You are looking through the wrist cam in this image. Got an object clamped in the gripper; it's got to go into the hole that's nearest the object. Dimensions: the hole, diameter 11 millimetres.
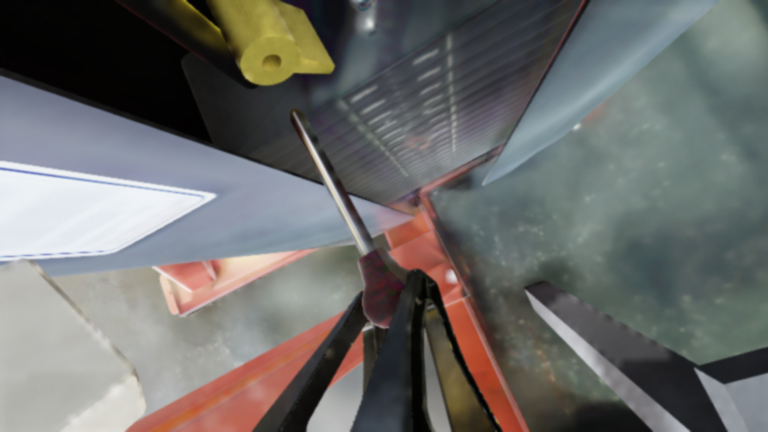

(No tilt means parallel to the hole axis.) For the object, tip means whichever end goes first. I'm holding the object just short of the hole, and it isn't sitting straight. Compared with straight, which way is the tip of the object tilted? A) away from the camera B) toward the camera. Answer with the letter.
A

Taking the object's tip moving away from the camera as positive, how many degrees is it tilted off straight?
7°

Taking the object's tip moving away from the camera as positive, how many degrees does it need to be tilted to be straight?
-7°

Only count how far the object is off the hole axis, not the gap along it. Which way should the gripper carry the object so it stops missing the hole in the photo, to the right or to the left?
It should carry it to the right.
